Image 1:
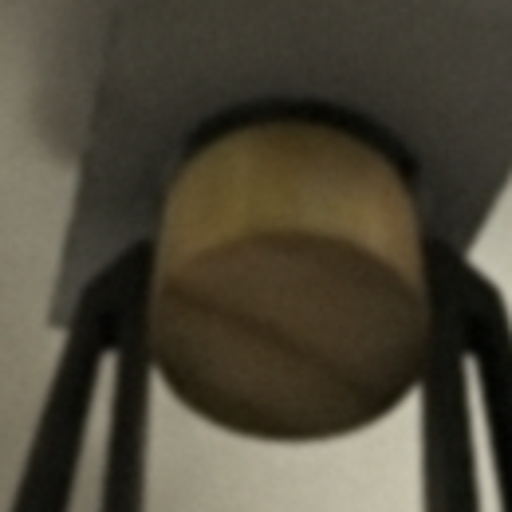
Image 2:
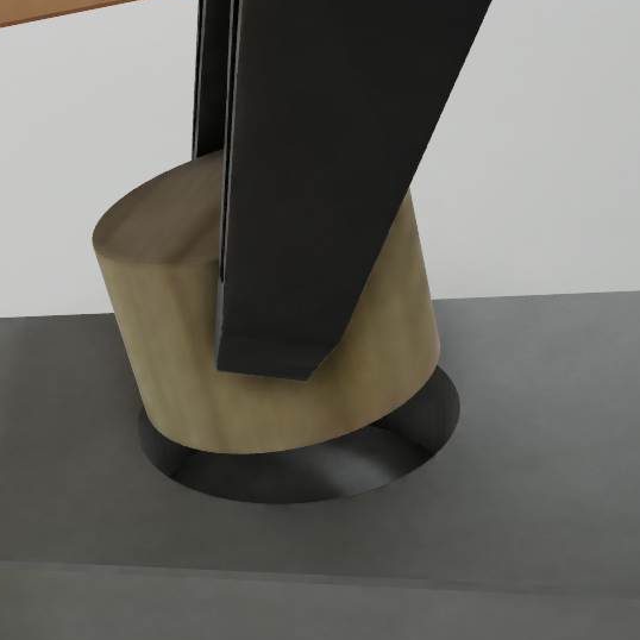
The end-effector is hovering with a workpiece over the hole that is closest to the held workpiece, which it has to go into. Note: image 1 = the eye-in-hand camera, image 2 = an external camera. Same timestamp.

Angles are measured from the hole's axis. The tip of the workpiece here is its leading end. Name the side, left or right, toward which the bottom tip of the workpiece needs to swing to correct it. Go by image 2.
left
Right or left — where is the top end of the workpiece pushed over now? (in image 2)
It is pushed over to the left.
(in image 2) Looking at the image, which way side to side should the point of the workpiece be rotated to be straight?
Left
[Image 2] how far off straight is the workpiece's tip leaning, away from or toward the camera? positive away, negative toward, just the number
-3°
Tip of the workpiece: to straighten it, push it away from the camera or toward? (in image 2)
Away
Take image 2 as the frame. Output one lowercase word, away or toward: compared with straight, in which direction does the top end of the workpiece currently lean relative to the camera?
away
